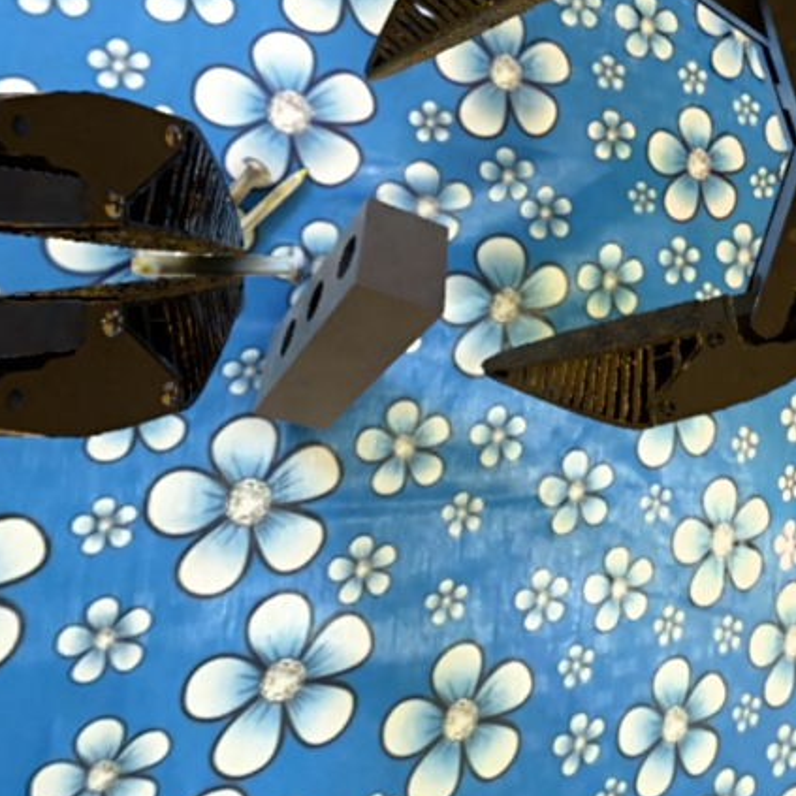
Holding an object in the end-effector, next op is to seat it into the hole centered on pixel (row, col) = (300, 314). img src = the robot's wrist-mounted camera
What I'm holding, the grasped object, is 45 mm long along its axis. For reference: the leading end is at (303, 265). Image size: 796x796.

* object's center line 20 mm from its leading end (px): (232, 265)
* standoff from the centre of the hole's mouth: 6 mm
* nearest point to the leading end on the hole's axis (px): (294, 294)
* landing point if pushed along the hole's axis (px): (323, 272)
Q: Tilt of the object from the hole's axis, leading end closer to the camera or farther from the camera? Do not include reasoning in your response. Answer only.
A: farther
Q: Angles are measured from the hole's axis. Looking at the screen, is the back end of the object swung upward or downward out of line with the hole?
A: downward
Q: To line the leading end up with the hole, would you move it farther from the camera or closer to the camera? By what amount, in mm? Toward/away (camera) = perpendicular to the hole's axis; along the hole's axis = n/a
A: Can't tell exactly from this view: somewhere between 7 mm closer and 5 mm farther. I'd look again from closer, or from another side.
